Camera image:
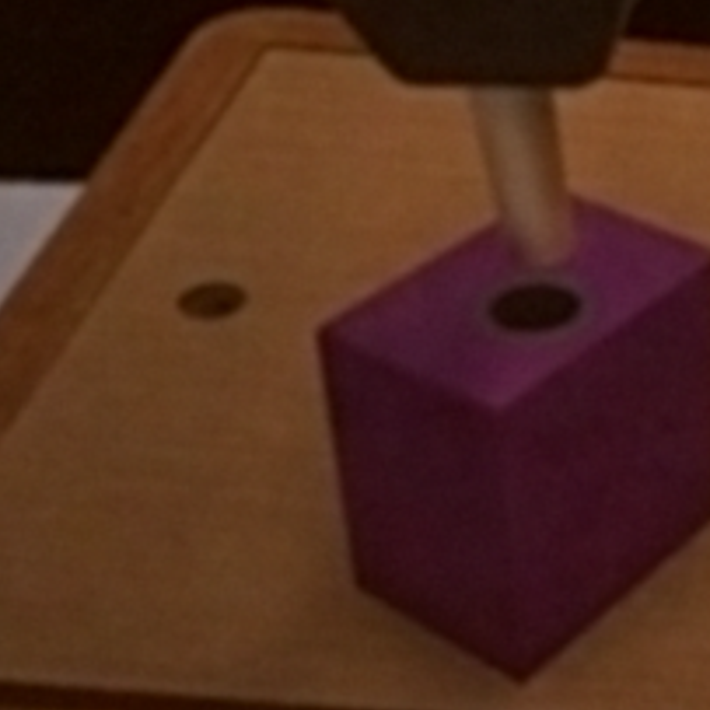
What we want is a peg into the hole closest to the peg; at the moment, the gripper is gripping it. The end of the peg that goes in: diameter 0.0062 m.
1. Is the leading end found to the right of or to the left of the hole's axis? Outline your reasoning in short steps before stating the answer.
Leading end at (540, 246), hole at (534, 307)
Gap along the axis ≈ 5.5 mm
Pushed straight in, it lands at (545, 307)
Its miss has a component of 10.3 px right
Scale that way ≈ 13.52 px/mm
Offset = 10.3 / 13.52 = 0.8 mm
=> Right

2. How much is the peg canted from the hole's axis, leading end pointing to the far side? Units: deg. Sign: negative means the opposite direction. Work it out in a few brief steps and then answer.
If it were straight, the peg would be seen about 58° from end-on
It's seen about 56° from end-on
Its back end leans 58 - 56 = 2° to the near side, so its leading end points to the far side
=> +2
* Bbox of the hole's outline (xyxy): [487, 282, 582, 334]
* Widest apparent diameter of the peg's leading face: 70 px
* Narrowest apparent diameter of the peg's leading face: 39 px
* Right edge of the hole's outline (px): (582, 304)
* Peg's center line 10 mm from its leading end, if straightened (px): (531, 126)
